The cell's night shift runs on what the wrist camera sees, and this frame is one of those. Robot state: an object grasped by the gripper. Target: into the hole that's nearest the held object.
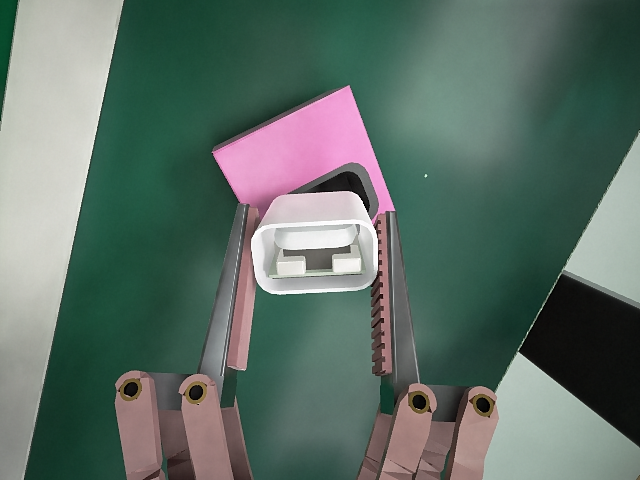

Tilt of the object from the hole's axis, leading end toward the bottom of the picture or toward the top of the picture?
Up
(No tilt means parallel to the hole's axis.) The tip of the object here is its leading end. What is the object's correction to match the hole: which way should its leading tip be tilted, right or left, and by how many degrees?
Left, 15.1 degrees
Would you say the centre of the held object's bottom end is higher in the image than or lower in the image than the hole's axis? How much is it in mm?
1 mm higher
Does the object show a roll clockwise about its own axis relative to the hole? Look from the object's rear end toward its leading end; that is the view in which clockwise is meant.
Yes
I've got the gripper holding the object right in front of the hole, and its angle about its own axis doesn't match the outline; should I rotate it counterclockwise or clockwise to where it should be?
Rotate it 20.7° counterclockwise.
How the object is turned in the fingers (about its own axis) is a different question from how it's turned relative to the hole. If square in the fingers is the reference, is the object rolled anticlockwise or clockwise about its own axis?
Anticlockwise
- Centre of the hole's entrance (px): [327, 209]
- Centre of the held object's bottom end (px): [317, 219]
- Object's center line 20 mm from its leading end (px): [316, 233]
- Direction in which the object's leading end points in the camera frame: [0.01, -0.36, 0.93]
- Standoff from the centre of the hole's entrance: 19 mm
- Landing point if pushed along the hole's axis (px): [308, 209]
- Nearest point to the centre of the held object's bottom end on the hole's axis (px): [338, 219]
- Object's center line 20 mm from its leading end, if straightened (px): [328, 231]
